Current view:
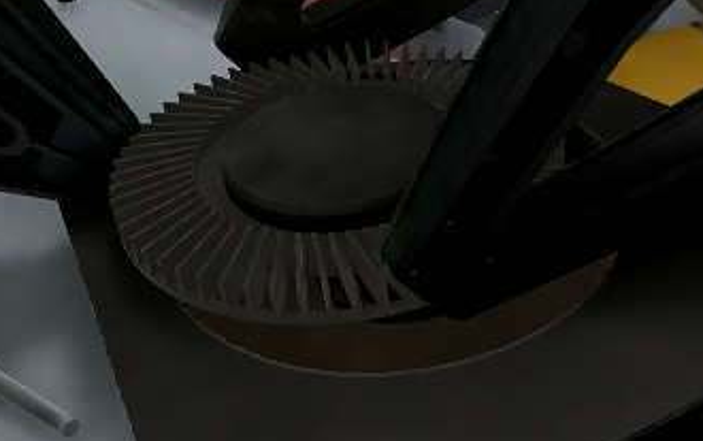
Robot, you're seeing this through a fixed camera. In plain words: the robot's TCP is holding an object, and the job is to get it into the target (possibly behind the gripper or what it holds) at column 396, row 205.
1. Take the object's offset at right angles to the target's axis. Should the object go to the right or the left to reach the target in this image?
The right
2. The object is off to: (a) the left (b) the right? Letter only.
a
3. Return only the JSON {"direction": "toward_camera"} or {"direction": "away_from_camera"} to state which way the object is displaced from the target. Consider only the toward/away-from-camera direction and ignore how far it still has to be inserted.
{"direction": "away_from_camera"}
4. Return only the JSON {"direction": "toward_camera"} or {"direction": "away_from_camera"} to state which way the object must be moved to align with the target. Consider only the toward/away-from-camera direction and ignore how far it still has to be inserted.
{"direction": "toward_camera"}
